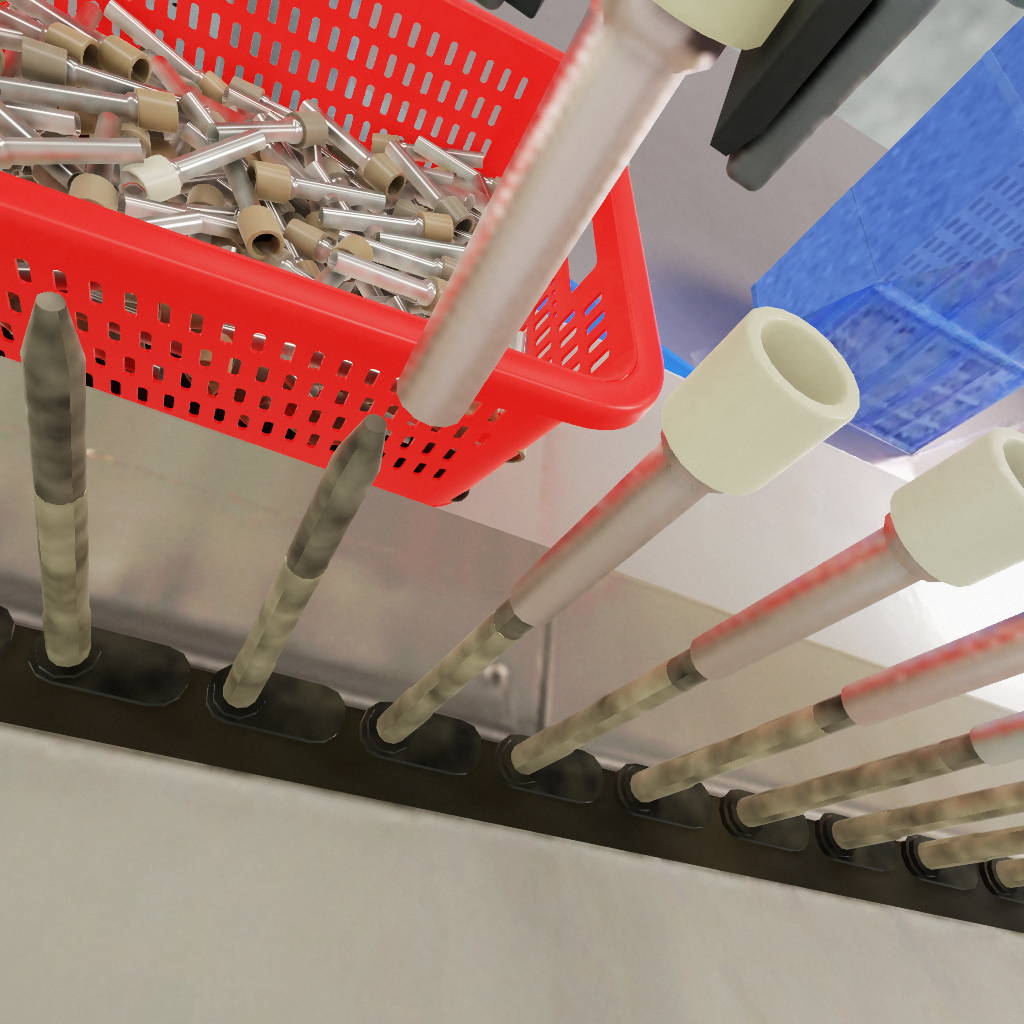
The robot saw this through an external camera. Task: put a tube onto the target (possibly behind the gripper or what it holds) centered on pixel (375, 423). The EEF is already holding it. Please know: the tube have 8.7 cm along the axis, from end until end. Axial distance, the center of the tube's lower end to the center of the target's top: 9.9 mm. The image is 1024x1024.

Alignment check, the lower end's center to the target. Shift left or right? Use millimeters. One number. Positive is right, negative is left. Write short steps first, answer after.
Lower end at [431, 397], target at [375, 423]
Gap along the axis ≈ 9.9 mm
Pushed straight on, it lands at [411, 432]
Its miss has a component of 35.6 px right
Scale that way ≈ 5.89 px/mm
Offset = 35.6 / 5.89 = 6.0 mm
Final answer: -6.0
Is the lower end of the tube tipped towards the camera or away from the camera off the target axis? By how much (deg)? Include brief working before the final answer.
Lower end at [431, 397]
50 mm back along its center line: [590, 123]
If it were straight, that would be at [588, 124]
The difference has a component of 2.5 px away from the camera
At about 3.8 px/mm, that's 2.5 / 3.8 = 0.7 mm
Its rear end leans asin(0.7 / 50) = 1° that way, so its lower end points towards the camera
Final answer: towards, 1 deg
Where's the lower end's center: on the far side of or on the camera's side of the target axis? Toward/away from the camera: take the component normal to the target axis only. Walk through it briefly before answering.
Lower end at [431, 397], target at [375, 423]
Gap along the axis ≈ 9.9 mm
Pushed straight on, it lands at [411, 432]
Its miss has a component of 9.0 px away from the camera
Scale that way ≈ 4.31 px/mm
Offset = 9.0 / 4.31 = 2.1 mm
Final answer: far side
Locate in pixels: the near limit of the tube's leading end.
[419, 421]
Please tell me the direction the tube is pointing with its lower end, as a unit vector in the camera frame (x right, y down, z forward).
[-0.44, 0.51, 0.74]
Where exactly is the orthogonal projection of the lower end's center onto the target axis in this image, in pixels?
[394, 387]
